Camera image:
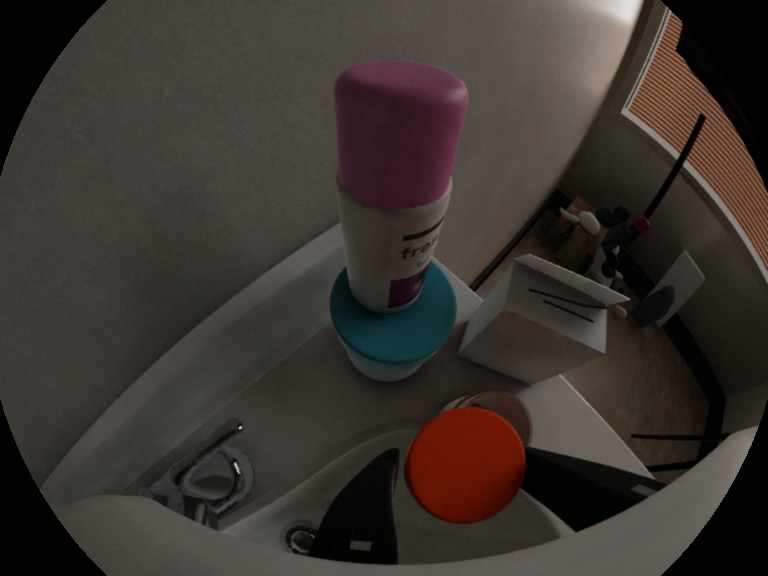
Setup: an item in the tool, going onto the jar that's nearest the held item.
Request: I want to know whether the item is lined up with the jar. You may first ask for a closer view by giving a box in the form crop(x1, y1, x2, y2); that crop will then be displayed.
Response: crop(320, 286, 610, 576)
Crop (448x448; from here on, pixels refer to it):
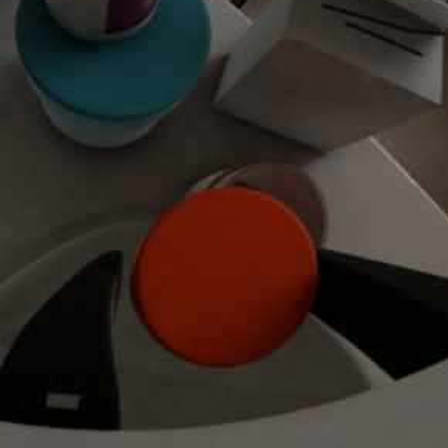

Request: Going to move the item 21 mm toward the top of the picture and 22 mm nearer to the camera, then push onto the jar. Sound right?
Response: Not yet. That move goes the wrong way. Swing the item's rear end 10 degrees toward the bottom of the picture and 5 degrees further from the camera, pivoting on its leading end. Shift the item 21 mm toward the top of the picture and 22 mm further from the camera. Then slide it straight on.

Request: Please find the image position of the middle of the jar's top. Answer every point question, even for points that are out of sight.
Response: (271, 226)

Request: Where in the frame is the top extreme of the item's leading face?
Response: (231, 200)

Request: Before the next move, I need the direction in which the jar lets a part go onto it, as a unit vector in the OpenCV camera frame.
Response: [-0.04, 0.48, 0.88]

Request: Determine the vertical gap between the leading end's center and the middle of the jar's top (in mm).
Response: 16 mm

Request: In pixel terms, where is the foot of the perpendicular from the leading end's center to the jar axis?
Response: (291, 226)

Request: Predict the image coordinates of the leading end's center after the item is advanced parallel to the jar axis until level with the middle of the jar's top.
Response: (202, 273)
